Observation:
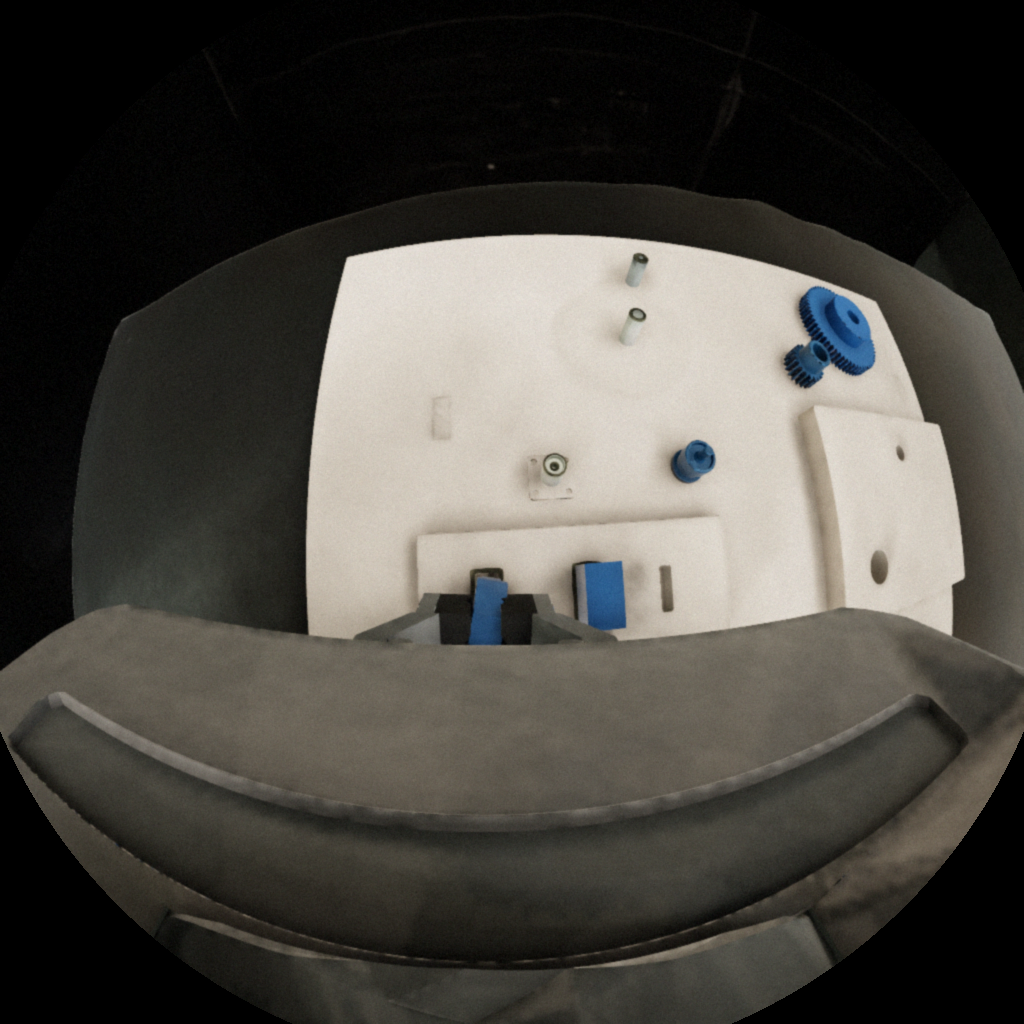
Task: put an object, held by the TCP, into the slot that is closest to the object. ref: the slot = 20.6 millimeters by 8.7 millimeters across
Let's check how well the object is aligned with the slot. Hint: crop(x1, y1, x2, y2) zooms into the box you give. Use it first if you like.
crop(450, 560, 550, 660)
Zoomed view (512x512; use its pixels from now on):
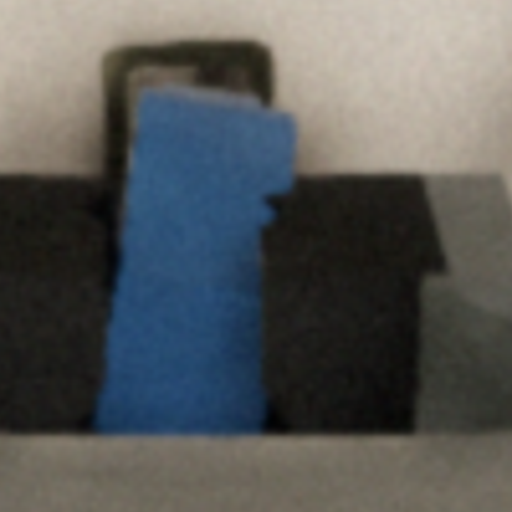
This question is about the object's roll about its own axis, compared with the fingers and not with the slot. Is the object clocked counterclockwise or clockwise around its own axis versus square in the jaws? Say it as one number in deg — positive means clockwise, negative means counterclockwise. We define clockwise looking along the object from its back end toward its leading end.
9
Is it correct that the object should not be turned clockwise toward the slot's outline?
Yes
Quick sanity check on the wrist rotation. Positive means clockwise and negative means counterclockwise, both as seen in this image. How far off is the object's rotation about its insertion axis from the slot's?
13°
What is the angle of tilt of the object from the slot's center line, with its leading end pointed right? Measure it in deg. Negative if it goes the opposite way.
-4
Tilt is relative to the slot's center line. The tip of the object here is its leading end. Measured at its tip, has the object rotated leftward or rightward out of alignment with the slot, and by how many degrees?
Leftward, 4°
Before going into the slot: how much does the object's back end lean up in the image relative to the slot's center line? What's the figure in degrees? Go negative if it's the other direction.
-14
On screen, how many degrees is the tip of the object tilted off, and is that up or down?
14°, up
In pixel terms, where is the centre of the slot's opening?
[194, 216]
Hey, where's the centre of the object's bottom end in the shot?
[189, 221]
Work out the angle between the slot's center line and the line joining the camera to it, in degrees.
5°
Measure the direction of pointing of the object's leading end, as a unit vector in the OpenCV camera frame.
[-0.06, -0.07, 1.00]
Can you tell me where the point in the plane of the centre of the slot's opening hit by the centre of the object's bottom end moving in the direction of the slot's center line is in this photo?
[192, 219]
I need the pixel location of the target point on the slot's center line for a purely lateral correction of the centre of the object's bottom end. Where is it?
[191, 219]
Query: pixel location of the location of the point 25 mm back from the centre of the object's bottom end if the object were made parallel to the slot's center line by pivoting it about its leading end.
[155, 248]
